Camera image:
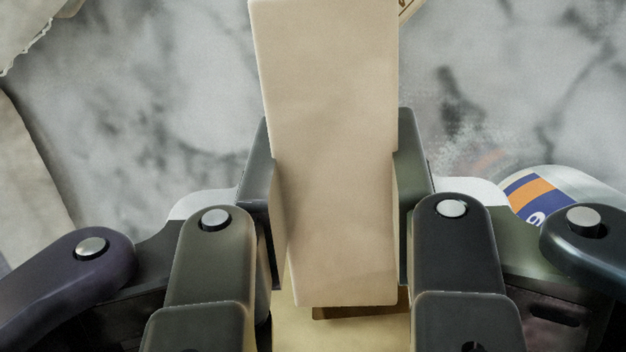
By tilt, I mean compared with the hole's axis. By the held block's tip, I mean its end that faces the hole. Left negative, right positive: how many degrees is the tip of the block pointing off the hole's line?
-5°
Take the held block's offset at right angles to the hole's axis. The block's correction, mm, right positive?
3.4 mm
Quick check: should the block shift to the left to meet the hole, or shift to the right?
It should shift to the right.
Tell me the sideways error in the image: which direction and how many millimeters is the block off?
Left, 3.4 mm
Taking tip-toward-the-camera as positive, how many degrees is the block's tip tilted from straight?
5 degrees
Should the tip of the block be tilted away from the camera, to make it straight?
Yes
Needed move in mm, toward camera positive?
-1.3 mm
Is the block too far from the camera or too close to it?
Too close to the camera, by 1.3 mm.
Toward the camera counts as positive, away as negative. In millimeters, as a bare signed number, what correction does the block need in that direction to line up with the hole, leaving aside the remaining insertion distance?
-1.3
